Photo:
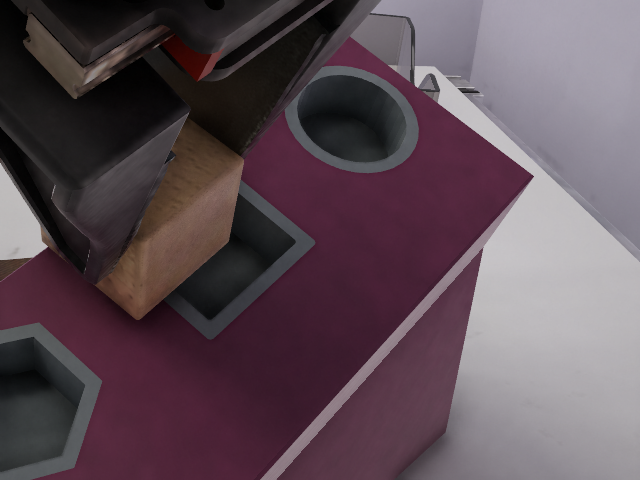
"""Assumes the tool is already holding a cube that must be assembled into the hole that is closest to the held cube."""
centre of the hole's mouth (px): (206,238)
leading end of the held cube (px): (137,241)
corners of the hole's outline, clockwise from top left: (111,234), (203,164), (297,241), (209,321)
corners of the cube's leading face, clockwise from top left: (40,241), (136,169), (230,242), (137,322)
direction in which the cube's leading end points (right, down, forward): [-0.19, 0.57, 0.80]
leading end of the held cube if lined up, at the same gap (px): (207,234)
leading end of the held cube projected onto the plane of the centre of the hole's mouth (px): (136,245)

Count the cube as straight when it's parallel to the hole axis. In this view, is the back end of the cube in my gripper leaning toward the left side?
Yes

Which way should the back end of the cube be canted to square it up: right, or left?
It should be canted right.

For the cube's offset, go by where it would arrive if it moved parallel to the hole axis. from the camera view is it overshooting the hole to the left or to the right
to the left

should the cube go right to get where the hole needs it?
yes

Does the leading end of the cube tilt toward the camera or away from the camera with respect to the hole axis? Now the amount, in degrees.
1.8 deg toward

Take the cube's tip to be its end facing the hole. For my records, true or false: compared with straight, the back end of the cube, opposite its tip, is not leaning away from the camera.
False

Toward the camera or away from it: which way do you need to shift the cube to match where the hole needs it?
Away

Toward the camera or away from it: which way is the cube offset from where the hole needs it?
Toward
